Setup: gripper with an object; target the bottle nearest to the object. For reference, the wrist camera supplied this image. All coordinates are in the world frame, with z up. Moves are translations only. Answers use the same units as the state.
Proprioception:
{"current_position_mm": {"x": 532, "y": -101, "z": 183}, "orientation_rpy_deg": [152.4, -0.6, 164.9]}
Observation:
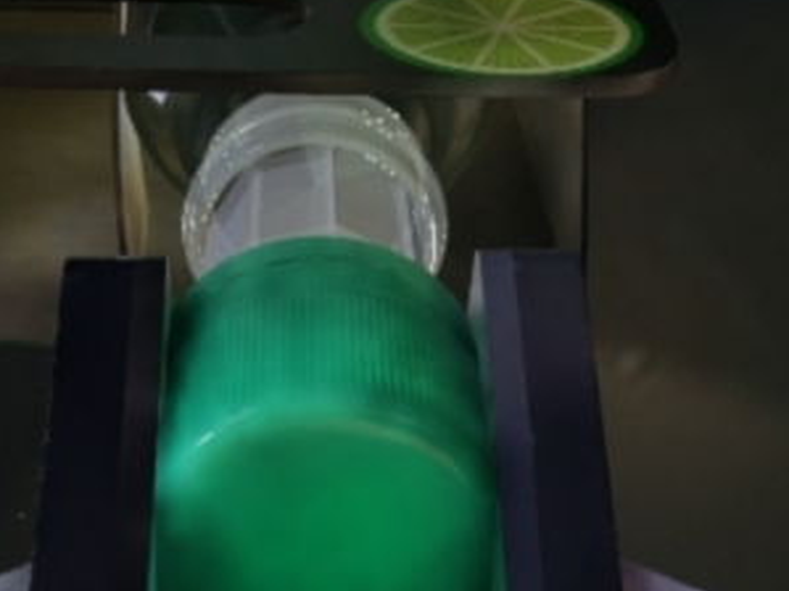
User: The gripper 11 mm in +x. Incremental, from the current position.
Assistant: {"x": 11, "y": 0, "z": 0}

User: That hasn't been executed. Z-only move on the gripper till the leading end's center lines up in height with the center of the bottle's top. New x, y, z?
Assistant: {"x": 532, "y": -101, "z": 162}
